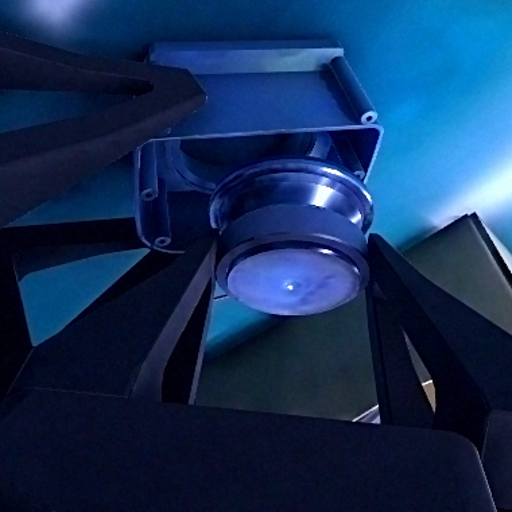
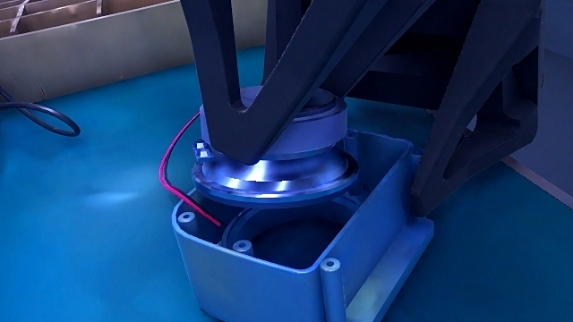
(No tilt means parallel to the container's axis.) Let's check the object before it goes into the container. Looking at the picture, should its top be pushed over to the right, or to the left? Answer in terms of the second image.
Left
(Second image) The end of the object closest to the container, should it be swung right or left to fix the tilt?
It should be swung right.
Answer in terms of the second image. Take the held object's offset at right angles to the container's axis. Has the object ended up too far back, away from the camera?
No
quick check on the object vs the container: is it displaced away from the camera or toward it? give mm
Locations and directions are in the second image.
toward the camera, 8.3 mm
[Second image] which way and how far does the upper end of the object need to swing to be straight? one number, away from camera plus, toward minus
-12°
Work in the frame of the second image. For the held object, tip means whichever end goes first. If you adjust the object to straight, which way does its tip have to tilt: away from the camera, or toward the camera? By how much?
Away from the camera, 12 degrees
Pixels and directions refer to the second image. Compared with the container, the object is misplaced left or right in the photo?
Left
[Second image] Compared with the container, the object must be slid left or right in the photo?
Right
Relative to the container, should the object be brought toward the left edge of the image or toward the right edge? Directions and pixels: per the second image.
It should be brought toward the right edge.
